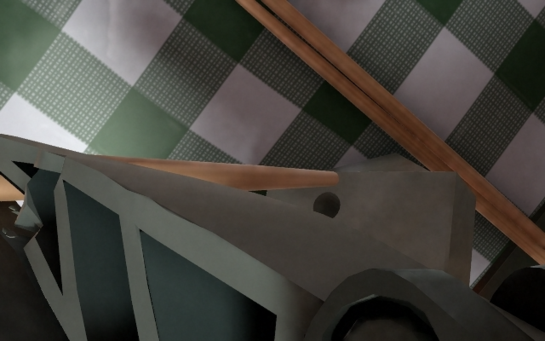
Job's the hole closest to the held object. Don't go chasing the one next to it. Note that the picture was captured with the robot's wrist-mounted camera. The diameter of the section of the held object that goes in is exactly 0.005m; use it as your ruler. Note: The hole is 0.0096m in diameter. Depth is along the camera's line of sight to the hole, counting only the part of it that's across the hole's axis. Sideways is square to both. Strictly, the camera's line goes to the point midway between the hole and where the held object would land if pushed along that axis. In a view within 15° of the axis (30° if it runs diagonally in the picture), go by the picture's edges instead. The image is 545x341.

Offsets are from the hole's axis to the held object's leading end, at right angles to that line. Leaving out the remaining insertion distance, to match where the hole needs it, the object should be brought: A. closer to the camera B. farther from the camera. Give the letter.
B

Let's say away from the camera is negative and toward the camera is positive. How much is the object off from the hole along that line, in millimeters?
+2.7 mm

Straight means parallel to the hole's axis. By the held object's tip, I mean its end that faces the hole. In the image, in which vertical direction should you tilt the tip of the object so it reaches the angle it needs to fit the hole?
Down

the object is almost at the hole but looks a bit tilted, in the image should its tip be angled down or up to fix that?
its tip should be angled down.

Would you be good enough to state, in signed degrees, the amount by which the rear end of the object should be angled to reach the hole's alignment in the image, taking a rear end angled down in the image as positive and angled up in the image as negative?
-13°

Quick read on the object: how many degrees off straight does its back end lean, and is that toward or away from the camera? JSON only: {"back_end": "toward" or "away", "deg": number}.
{"back_end": "toward", "deg": 14}

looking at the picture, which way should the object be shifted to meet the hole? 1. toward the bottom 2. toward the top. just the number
1
